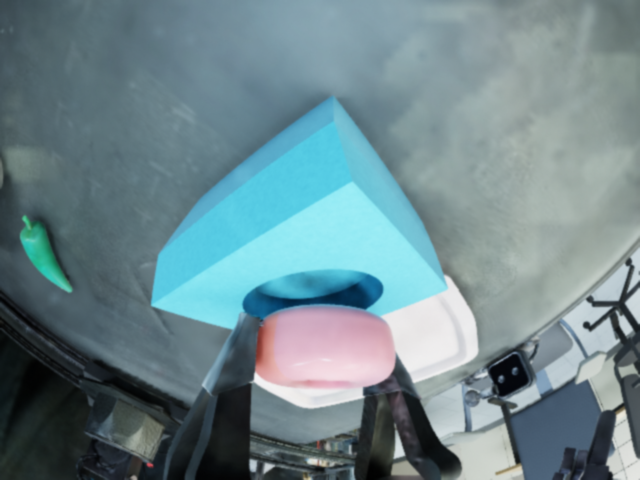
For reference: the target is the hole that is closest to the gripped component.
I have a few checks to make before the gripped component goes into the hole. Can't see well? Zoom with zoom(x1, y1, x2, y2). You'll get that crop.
zoom(230, 200, 490, 460)
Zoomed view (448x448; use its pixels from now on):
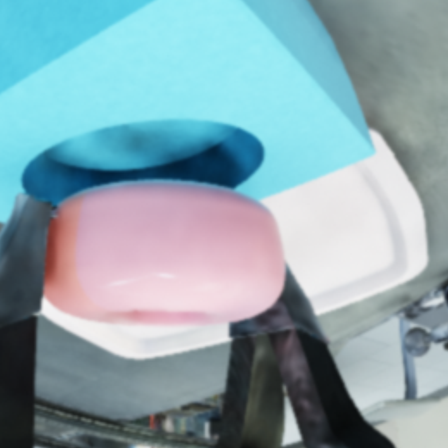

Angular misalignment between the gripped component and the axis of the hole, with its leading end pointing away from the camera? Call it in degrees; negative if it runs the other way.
1

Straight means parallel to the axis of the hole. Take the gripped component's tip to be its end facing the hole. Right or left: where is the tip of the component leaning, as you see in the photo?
right

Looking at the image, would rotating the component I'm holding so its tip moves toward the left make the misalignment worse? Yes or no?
No

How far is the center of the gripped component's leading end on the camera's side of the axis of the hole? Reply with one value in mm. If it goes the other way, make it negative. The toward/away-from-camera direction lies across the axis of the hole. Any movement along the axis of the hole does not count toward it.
-1.0

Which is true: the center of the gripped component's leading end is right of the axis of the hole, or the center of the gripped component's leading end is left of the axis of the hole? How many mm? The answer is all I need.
3.1 mm right

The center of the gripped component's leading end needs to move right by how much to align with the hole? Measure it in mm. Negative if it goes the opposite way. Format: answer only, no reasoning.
-3.1
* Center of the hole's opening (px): (144, 178)
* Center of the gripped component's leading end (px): (161, 213)
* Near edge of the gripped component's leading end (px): (158, 174)
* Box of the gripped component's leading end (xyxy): [59, 174, 265, 240]
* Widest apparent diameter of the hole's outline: 244 px
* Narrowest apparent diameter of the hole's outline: 92 px
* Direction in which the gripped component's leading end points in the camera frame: [0.02, -0.82, 0.57]
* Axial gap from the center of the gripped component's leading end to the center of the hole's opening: 9.7 mm
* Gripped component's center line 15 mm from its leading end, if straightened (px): (170, 271)
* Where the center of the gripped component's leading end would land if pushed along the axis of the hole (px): (156, 178)
